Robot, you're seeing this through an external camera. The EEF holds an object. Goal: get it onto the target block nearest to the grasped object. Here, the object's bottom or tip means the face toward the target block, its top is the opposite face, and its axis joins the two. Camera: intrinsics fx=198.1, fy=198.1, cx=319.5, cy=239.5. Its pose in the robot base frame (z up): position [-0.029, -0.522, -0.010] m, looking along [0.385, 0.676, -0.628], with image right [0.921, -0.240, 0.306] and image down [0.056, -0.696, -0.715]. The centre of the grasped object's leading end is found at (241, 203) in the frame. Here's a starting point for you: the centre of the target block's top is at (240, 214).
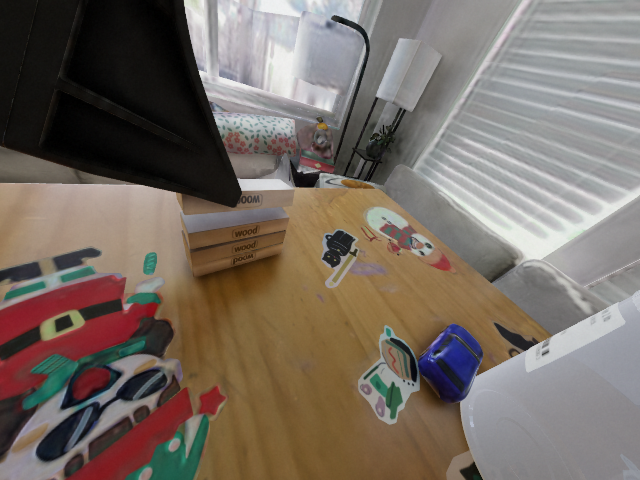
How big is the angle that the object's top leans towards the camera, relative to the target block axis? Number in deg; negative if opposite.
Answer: -11
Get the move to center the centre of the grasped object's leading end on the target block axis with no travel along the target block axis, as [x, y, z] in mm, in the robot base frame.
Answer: [0.4, -0.3, 0.0]
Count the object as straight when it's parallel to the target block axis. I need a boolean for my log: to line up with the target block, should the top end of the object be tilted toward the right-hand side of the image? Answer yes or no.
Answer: yes
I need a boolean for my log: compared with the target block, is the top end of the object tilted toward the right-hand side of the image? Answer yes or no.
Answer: no
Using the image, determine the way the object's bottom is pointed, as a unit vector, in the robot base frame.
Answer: [0.04, -0.19, -0.98]
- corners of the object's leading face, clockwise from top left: (176, 199), (278, 195), (292, 206), (184, 215)
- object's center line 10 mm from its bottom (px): (241, 190)
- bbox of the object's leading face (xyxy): [176, 195, 292, 215]
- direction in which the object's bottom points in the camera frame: [-0.22, 0.84, 0.50]
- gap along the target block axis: 10 mm
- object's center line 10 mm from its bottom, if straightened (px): (241, 191)
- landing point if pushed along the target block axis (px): (240, 214)
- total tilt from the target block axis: 11°
